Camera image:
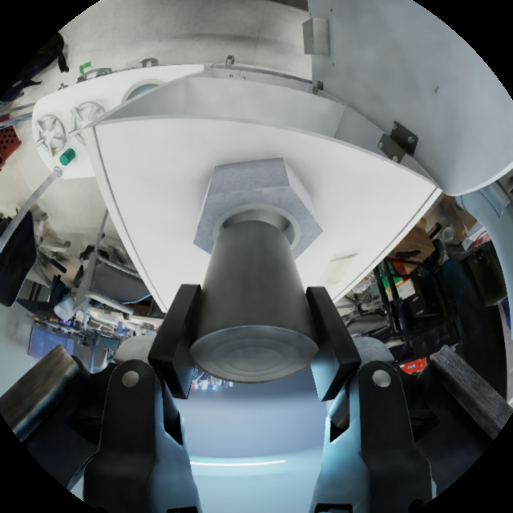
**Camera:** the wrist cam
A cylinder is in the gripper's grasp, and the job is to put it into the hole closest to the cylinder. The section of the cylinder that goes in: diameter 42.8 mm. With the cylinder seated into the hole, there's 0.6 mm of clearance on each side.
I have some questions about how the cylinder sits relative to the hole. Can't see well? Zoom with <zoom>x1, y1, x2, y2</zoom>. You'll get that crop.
<zoom>130, 140, 380, 390</zoom>
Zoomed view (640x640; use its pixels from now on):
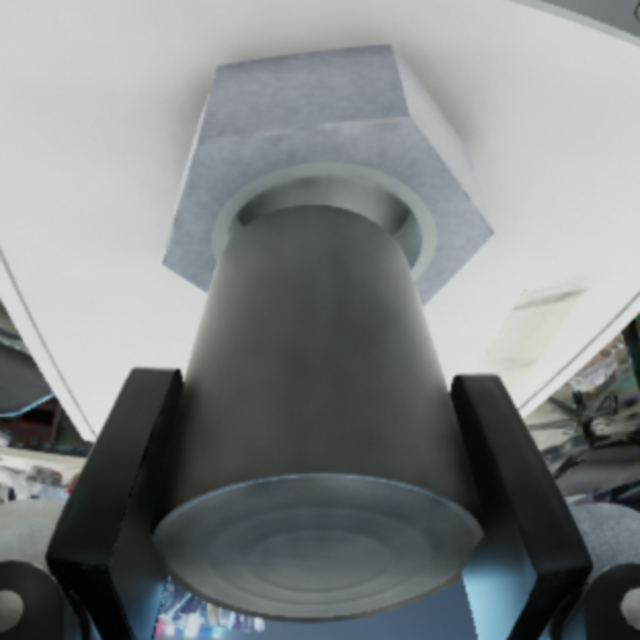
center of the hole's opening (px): (324, 249)
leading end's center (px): (312, 292)
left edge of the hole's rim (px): (226, 251)
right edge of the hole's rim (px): (421, 248)
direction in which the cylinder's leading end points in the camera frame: [-0.03, -0.58, 0.81]
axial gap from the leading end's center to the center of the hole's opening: 11.3 mm
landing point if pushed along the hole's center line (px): (311, 252)
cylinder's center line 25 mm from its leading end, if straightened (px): (313, 400)
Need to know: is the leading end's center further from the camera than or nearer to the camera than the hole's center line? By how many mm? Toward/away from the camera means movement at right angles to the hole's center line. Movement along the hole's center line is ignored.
further, 0.9 mm
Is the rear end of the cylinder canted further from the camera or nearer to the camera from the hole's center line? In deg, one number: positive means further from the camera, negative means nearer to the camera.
-19
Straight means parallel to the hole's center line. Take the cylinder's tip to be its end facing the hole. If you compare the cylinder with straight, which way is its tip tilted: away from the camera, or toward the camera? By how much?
Away from the camera, 19 degrees
